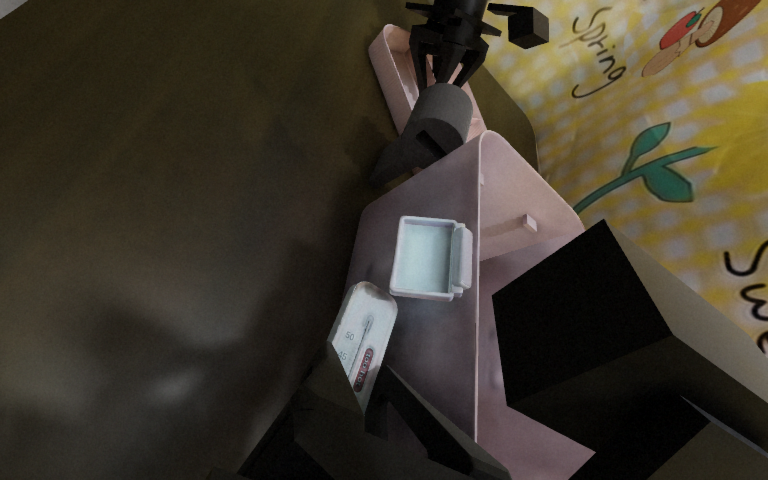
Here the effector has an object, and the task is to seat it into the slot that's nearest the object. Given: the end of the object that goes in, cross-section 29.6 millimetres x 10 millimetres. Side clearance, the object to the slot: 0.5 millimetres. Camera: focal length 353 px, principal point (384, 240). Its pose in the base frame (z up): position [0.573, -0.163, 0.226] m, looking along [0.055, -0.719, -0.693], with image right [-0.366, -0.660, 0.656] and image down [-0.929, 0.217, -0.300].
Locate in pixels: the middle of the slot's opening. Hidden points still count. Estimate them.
(431, 146)

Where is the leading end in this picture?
(376, 290)

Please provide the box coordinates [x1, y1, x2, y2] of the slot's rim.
[413, 129, 449, 162]

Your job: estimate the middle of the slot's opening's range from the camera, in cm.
29.5 cm

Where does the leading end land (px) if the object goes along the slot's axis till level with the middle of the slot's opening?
(429, 140)

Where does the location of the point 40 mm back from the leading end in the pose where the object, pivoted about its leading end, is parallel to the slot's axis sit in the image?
(352, 359)

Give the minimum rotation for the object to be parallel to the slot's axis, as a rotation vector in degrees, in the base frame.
[3, 2, -1]

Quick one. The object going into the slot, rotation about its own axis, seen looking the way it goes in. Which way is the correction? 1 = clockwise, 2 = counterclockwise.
1

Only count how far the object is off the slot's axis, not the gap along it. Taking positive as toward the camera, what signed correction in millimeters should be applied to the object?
-5.0 mm

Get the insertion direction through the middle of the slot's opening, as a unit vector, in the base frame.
[0.63, -0.78, 0.00]

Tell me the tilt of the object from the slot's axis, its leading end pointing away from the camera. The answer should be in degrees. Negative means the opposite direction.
-4

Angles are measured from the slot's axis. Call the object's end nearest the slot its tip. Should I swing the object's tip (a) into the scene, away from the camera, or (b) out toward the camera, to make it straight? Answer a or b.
a

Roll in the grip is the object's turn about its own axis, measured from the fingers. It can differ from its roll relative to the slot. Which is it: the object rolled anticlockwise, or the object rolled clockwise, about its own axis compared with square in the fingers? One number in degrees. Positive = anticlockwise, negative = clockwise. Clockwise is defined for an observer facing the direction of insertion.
-6

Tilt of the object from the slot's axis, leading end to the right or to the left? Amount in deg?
Right, 1°
